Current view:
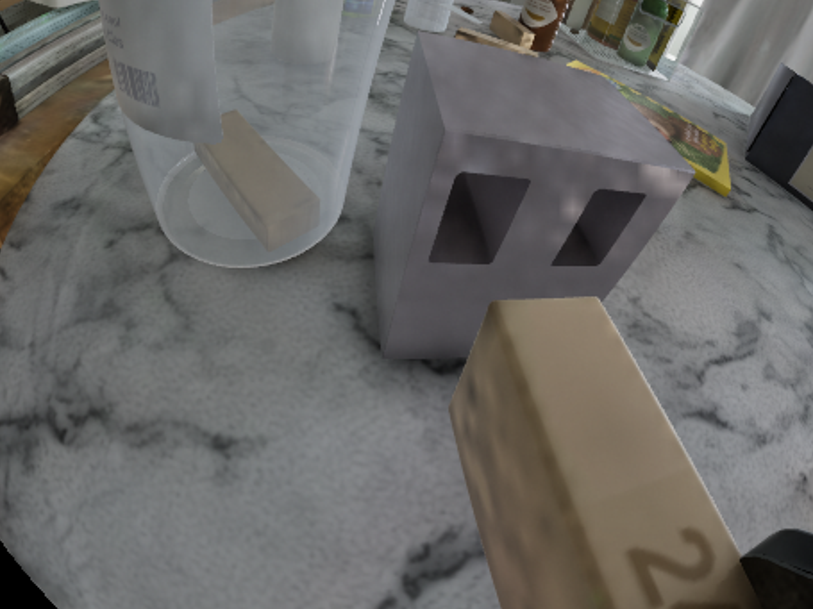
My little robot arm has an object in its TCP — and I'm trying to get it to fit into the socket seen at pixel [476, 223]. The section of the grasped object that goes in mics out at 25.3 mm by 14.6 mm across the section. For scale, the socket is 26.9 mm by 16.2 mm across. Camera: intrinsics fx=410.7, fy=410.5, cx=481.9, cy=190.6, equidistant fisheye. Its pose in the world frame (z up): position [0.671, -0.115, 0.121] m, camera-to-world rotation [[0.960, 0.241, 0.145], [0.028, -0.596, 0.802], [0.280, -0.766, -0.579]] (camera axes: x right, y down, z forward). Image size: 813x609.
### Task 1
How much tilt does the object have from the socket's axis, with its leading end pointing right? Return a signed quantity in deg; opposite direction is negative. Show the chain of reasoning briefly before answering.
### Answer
Leading end at (515, 358)
30 mm back along its center line: (594, 577)
If it were straight, that would be at (585, 578)
The difference has a component of 8.8 px right
At about 9.72 px/mm, that's 8.8 / 9.72 = 0.9 mm
Its tail end leans asin(0.9 / 30) = 2° that way, so its leading end points left
So: -2
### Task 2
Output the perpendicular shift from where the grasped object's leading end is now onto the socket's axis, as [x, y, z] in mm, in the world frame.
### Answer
[6.6, 1.7, -12.2]
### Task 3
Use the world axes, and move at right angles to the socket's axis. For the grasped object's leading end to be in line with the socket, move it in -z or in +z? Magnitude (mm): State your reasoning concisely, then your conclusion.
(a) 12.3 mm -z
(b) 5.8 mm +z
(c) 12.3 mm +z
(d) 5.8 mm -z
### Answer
Move right ≈ 0.3 mm, along [0.86, 0.23, 0.46]
Move away from the camera ≈ 14.0 mm, along [0.45, 0.12, -0.89]
z: 0.3 × 0.46 + 14.0 × -0.89 = -12.3 mm
So: a
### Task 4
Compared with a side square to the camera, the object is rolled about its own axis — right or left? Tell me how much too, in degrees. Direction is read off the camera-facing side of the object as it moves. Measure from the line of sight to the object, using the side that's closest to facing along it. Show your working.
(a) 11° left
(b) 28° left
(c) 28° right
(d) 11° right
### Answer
Across its leading end, its midline runs from (463, 361) to (561, 354)
Square to the camera, that would run from (464, 374) to (565, 340)
So it's rolled about 28° right
So: c
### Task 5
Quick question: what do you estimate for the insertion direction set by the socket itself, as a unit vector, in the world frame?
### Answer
[-0.26, 0.97, 0.00]
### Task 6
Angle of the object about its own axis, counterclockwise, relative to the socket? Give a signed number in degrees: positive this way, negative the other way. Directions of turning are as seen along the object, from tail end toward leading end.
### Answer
2
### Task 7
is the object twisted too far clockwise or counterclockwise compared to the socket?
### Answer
counterclockwise
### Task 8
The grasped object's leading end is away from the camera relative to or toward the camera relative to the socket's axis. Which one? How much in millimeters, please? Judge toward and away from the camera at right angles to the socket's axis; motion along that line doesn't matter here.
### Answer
14.0 mm toward
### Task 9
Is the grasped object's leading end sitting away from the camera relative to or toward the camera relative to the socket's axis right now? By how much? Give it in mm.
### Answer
14.0 mm toward
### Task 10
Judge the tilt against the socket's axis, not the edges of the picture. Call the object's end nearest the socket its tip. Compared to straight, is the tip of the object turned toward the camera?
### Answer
No
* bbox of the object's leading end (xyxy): [445, 293, 599, 406]
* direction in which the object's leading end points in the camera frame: [-0.23, -0.54, 0.81]
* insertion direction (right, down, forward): [-0.22, -0.64, 0.74]
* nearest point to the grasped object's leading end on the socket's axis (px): (527, 390)
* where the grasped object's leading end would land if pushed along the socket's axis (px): (460, 176)
